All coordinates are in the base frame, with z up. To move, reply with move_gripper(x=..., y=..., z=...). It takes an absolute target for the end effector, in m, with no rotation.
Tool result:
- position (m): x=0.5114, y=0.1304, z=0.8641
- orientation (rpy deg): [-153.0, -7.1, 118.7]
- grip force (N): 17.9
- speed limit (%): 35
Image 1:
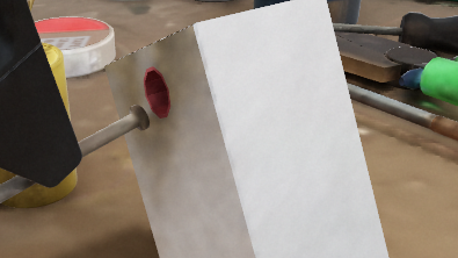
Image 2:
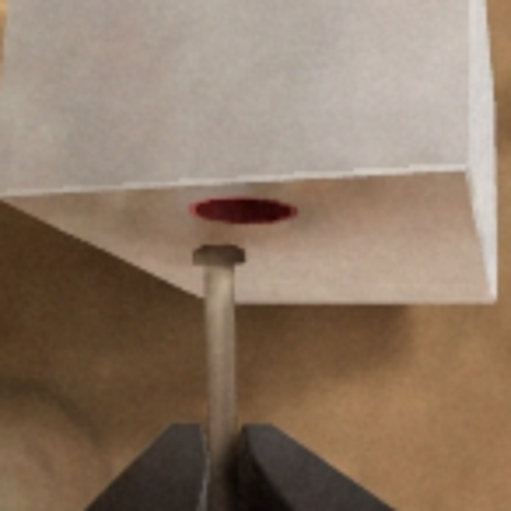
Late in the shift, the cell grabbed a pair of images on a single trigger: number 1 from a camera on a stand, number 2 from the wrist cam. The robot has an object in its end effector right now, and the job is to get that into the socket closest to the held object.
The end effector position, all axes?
x=0.5114, y=0.1304, z=0.8641
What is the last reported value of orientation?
[-153.0, -7.1, 118.7]
